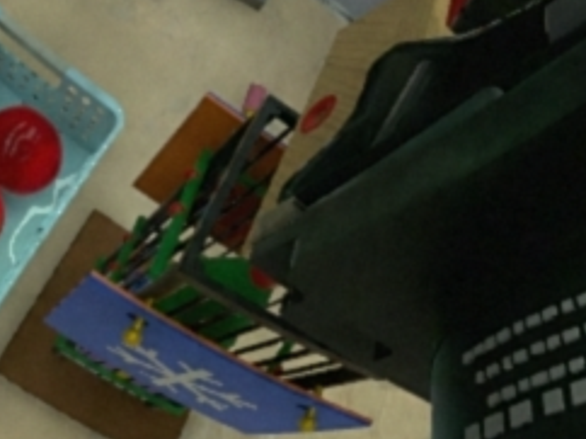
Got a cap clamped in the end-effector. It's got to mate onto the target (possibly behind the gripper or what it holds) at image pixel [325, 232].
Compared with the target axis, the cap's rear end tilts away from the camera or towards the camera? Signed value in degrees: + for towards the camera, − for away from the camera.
-7
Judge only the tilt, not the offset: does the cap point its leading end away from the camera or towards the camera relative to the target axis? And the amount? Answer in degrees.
towards, 7°
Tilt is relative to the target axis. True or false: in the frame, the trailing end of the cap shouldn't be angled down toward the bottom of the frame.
True
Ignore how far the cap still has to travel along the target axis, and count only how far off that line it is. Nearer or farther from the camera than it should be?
farther
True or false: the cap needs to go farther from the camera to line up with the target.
False
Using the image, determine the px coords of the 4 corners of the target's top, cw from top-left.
(269, 91), (433, 199), (391, 380), (177, 270)
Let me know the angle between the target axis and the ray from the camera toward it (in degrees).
38°
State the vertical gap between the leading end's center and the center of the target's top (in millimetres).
37.7 mm
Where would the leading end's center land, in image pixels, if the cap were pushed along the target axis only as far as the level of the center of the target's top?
(343, 241)
